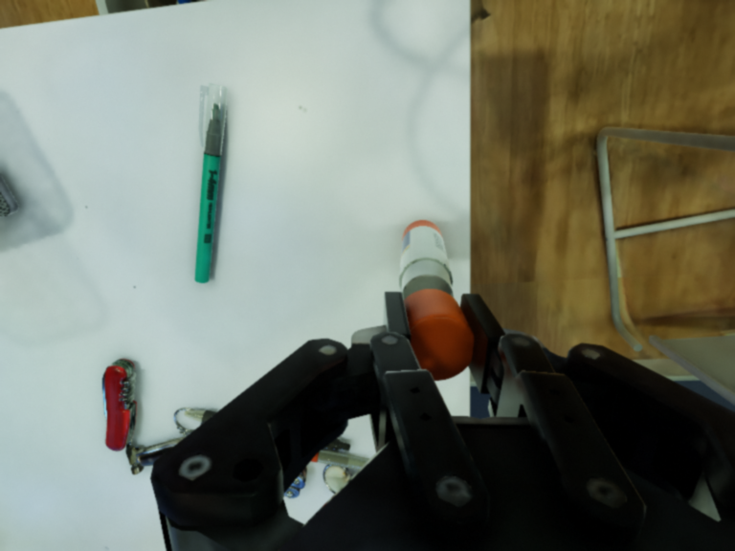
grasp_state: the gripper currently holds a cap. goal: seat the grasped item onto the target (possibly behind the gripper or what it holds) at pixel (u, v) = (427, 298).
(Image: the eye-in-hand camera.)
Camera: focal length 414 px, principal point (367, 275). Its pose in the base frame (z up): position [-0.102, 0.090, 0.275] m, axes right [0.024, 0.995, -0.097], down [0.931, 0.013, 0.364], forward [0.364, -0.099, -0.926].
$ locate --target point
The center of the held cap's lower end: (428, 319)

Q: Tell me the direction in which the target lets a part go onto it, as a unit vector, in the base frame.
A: [0.00, 0.00, -1.00]

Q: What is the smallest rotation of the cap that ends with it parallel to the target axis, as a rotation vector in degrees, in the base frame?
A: [6, 2, 0]

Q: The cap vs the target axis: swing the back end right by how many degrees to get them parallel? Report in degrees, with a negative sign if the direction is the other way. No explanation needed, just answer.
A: -6

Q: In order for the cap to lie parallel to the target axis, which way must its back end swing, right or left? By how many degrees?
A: left, 6°

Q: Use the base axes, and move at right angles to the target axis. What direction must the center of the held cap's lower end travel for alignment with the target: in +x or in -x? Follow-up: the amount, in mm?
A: +x, 0.3 mm

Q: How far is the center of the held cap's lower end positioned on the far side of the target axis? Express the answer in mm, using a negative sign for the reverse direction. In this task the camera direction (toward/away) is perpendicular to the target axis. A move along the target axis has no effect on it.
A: -0.3

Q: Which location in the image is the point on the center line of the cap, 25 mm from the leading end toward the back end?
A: (438, 349)

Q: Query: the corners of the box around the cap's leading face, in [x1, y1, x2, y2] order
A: [395, 288, 461, 348]

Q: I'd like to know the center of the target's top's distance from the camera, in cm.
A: 19.4 cm

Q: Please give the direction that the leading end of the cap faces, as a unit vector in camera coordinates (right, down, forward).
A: [0.00, -0.33, 0.94]

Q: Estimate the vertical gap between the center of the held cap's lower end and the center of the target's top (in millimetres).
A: 21.5 mm

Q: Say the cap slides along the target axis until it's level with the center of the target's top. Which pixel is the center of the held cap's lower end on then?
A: (426, 297)

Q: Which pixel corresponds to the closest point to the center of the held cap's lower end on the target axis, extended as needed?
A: (429, 319)

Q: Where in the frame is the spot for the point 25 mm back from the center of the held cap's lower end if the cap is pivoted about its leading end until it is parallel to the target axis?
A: (431, 351)
